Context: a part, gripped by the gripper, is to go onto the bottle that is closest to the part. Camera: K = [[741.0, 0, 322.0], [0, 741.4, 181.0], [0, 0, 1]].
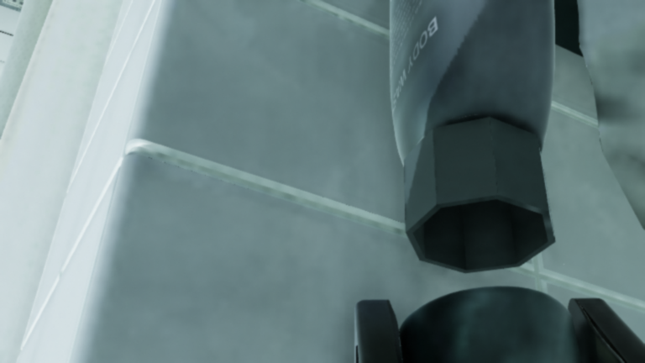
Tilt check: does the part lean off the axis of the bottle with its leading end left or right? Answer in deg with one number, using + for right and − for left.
-3

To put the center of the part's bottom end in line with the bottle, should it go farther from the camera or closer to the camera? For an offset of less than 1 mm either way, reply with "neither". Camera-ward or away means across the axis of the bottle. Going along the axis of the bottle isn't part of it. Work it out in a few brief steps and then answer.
Leading end at [482, 323], bottle at [481, 237]
Gap along the axis ≈ 14.8 mm
Pushed straight on, it lands at [476, 261]
Its miss has a component of 23.7 px farther from the camera
Scale that way ≈ 2.33 px/mm
Offset = 23.7 / 2.33 = 10.2 mm
So: closer

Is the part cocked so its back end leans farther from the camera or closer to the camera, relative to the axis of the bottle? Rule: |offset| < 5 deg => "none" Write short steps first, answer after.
If it were straight, the part would be seen about 65° from end-on
It's seen about 65° from end-on
Its back end leans 65 - 65 = 0°
So: none

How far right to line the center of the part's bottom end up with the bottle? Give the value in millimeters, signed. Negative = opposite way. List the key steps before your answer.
Leading end at [482, 323], bottle at [481, 237]
Gap along the axis ≈ 14.8 mm
Pushed straight on, it lands at [476, 261]
Its miss has a component of 6.9 px left
Scale that way ≈ 4.73 px/mm
Offset = 6.9 / 4.73 = 1.5 mm
So: 1.5
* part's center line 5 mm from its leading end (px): [485, 345]
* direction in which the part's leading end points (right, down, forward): [-0.01, -0.81, 0.59]
